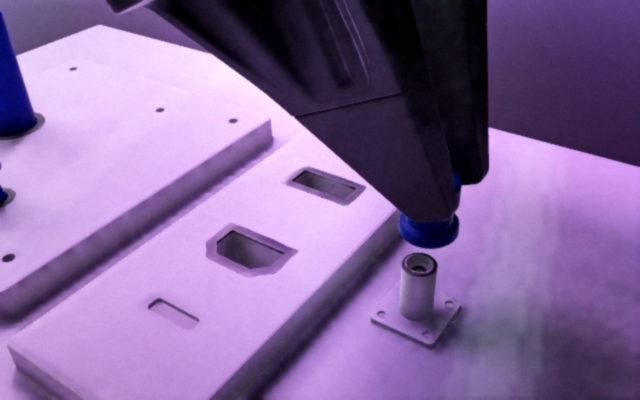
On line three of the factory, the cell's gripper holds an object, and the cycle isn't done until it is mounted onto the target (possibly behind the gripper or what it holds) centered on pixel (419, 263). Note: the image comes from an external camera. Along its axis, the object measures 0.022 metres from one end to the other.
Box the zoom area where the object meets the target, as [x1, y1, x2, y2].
[390, 200, 490, 300]
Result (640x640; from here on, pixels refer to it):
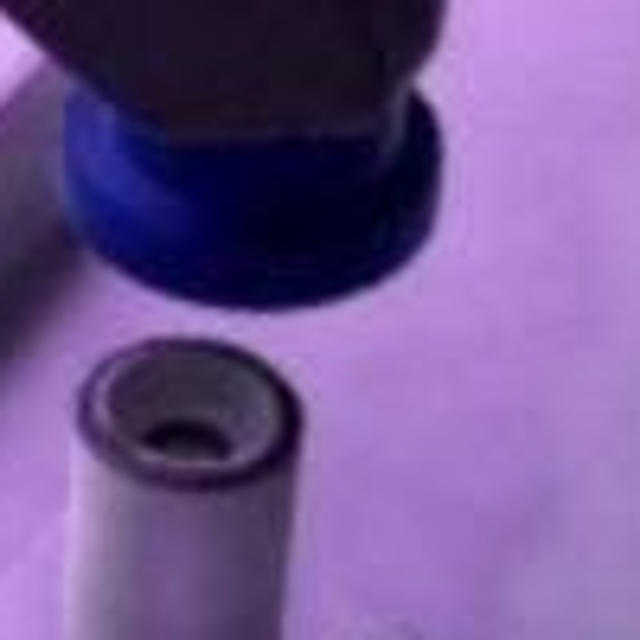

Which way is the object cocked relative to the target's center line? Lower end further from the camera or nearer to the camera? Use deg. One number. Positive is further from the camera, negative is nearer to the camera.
2

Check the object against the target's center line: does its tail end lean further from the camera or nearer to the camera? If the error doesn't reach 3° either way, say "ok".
ok

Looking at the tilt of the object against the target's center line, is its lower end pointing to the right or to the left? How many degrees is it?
0°

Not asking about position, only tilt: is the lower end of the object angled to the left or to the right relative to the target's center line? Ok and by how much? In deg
0°

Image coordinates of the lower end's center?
(245, 198)

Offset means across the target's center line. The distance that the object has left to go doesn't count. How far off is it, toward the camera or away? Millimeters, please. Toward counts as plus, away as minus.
-9 mm

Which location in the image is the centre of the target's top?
(189, 404)

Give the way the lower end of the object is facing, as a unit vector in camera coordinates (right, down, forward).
[0.04, 0.80, 0.59]

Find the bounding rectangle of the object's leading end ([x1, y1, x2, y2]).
[56, 82, 439, 323]

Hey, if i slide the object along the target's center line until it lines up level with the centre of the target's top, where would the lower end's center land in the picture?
(240, 256)

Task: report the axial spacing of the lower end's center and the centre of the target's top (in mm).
3 mm

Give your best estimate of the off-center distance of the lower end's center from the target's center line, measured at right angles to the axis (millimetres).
9 mm
